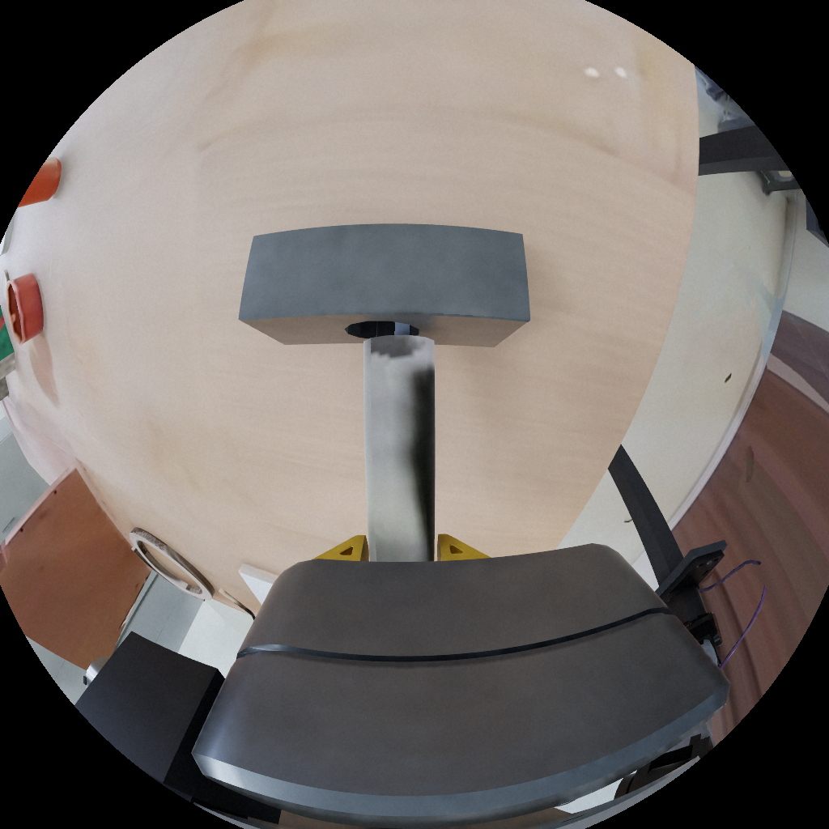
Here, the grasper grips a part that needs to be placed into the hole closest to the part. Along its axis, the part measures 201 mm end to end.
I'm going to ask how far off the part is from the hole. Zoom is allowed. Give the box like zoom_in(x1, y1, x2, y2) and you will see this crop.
zoom_in(190, 260, 540, 610)
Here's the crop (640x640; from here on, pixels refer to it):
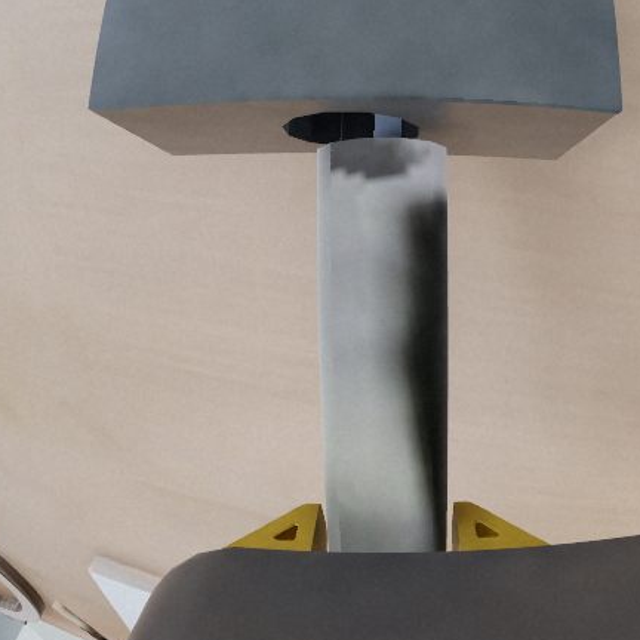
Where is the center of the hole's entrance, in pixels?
(351, 131)
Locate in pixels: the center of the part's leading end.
(382, 149)
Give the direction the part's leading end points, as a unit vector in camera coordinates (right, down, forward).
[0.01, -1.00, -0.04]
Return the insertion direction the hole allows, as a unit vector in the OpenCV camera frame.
[0.02, -1.00, -0.01]
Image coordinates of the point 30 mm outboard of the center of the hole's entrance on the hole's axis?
(347, 274)
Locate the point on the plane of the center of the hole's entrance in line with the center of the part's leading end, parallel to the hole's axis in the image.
(382, 131)
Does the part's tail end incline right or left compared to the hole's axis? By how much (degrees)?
right, 1°
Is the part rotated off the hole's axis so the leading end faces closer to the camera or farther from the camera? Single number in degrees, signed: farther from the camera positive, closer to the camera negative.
-2
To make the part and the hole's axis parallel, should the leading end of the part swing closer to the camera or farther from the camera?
farther
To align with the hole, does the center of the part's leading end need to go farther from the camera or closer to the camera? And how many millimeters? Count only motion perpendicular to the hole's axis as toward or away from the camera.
farther, 1 mm
